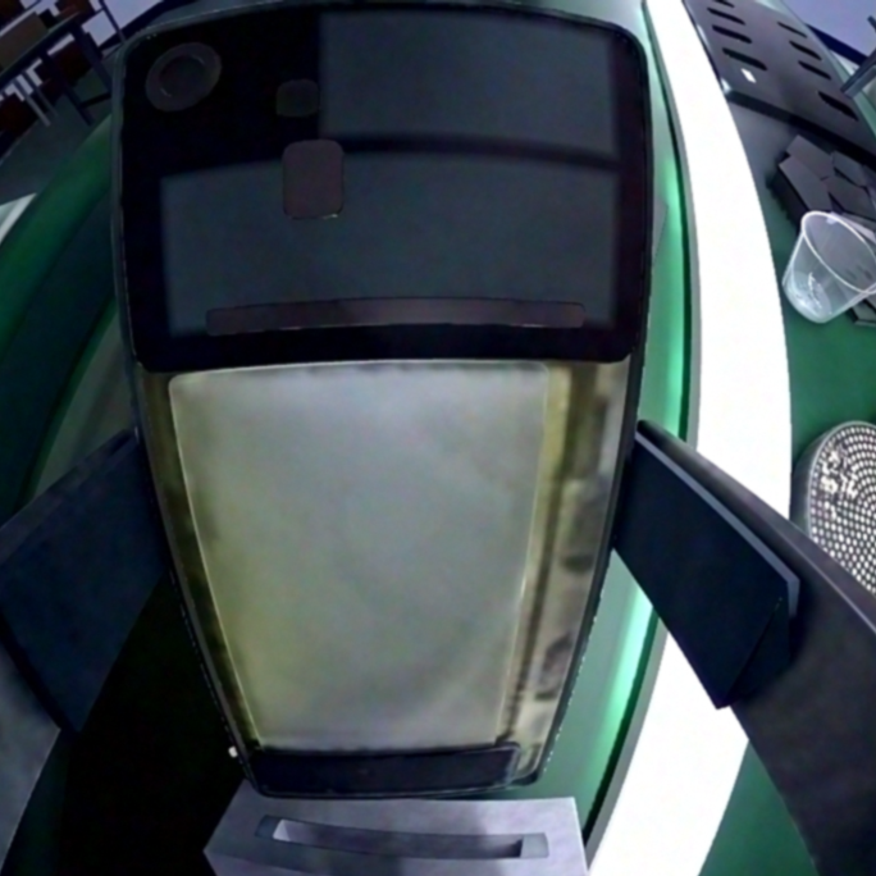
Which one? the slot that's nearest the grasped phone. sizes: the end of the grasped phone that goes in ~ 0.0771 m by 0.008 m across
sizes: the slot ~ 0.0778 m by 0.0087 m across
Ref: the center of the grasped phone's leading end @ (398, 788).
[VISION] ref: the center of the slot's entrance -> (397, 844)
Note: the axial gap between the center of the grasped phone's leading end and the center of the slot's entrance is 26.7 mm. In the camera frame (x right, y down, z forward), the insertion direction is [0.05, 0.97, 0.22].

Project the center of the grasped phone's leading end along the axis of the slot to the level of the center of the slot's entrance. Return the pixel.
(403, 842)

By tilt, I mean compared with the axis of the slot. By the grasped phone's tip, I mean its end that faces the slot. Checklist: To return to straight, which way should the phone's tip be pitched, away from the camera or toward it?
The tip should be pitched 13° toward the camera.

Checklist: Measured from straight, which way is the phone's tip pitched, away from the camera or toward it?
The tip is pitched 13° away from the camera.

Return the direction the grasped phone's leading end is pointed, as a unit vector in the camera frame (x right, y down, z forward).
[0.01, 0.90, 0.43]

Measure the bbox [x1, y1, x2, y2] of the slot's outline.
[272, 818, 527, 857]

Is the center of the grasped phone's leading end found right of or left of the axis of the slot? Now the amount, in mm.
2 mm right

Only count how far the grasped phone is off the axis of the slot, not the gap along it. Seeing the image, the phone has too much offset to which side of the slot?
The right

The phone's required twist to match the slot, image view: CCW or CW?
CW

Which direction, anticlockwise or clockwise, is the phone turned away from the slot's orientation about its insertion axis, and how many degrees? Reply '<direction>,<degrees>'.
anticlockwise,10
